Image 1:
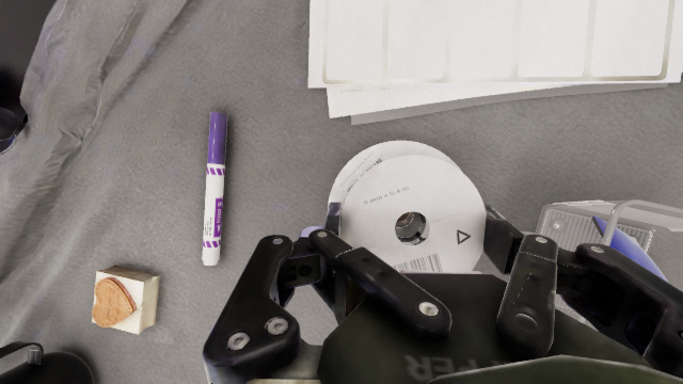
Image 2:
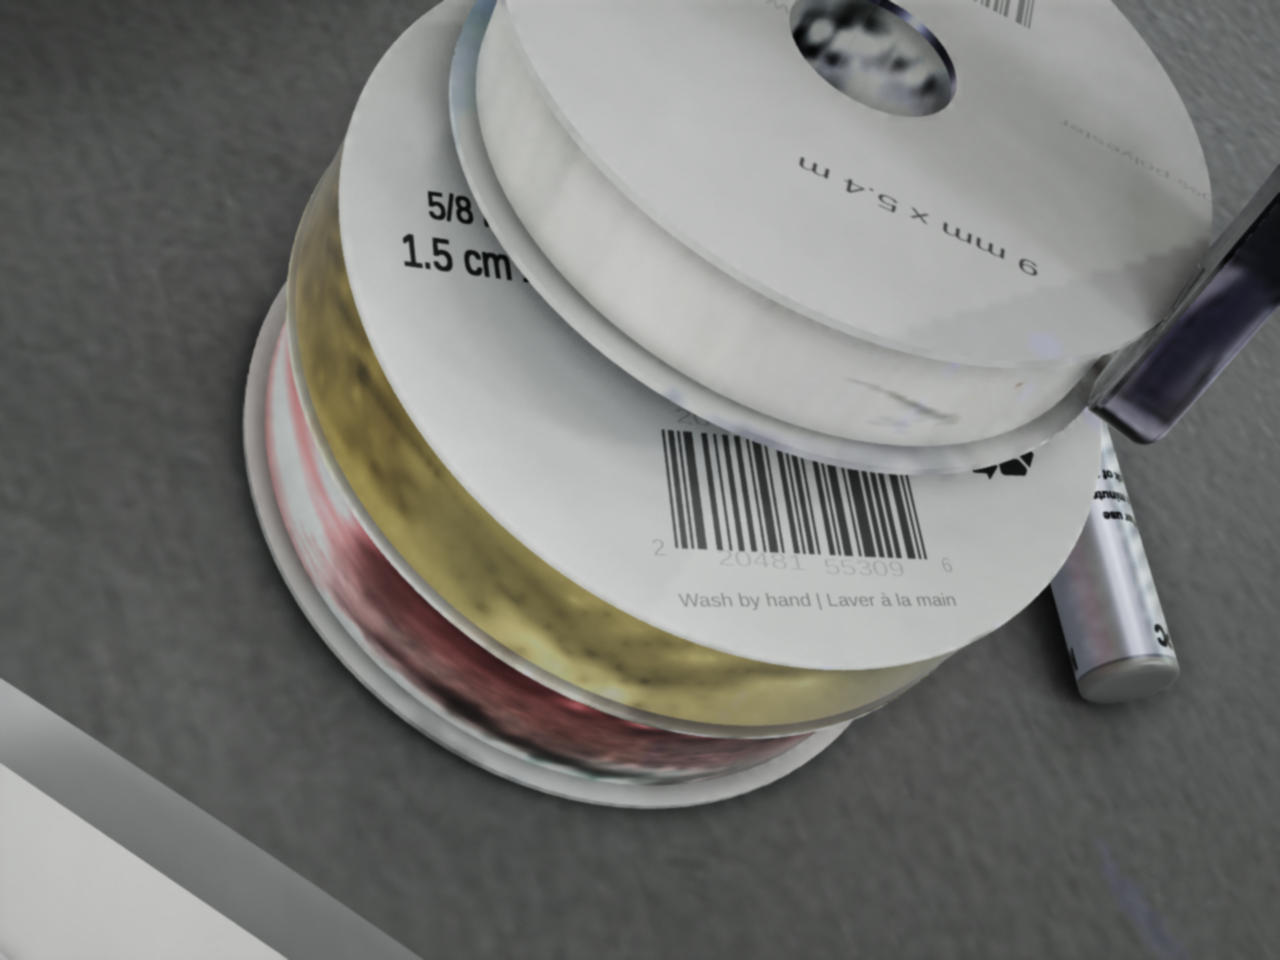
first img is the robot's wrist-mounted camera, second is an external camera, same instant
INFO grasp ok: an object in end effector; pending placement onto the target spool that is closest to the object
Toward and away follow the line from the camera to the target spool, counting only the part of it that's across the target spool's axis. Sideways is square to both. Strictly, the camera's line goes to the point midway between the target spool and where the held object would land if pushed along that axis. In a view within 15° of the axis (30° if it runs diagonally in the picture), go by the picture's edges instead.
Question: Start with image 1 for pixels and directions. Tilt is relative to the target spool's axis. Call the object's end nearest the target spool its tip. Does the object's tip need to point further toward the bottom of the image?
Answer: Yes
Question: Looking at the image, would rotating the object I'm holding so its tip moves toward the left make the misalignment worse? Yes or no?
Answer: Yes
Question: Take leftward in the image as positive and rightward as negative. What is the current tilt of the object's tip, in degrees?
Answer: 5°
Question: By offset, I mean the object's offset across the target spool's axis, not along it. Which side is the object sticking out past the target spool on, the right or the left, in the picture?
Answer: right
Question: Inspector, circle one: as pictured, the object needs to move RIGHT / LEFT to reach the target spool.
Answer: Left
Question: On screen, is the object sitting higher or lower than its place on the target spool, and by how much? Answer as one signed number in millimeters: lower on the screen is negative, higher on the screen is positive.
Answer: -4.0 mm
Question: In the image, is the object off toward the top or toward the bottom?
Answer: Bottom
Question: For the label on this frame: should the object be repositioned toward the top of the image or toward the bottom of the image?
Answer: Top
